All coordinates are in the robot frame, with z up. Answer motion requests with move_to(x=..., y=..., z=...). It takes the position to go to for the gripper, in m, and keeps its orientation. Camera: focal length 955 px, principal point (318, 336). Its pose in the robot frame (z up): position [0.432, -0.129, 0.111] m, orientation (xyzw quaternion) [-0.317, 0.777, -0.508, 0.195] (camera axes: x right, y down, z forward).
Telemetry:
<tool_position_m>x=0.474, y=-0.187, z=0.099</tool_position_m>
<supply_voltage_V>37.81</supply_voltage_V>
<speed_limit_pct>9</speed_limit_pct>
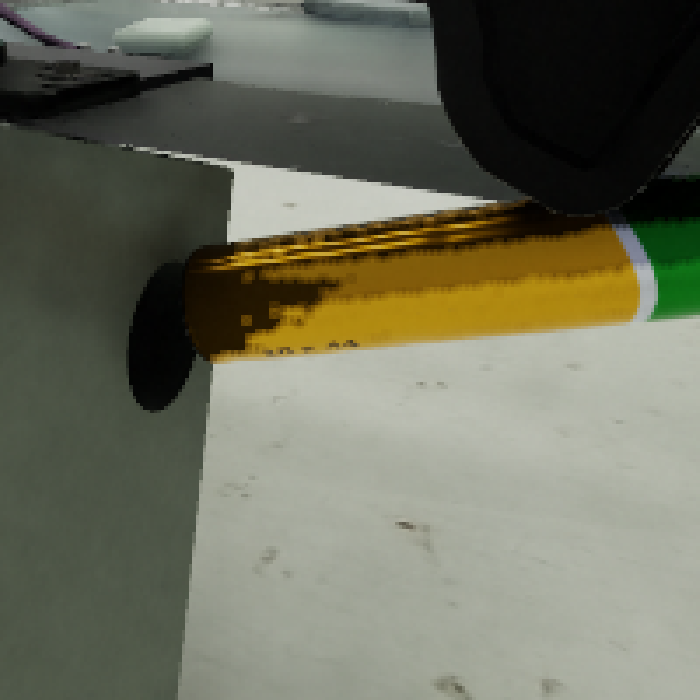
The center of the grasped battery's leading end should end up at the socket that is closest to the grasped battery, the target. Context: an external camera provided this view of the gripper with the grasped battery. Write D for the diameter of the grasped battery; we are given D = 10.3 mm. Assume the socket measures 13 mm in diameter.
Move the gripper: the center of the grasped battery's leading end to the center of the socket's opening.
move_to(x=0.476, y=-0.184, z=0.097)

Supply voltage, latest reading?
37.81 V
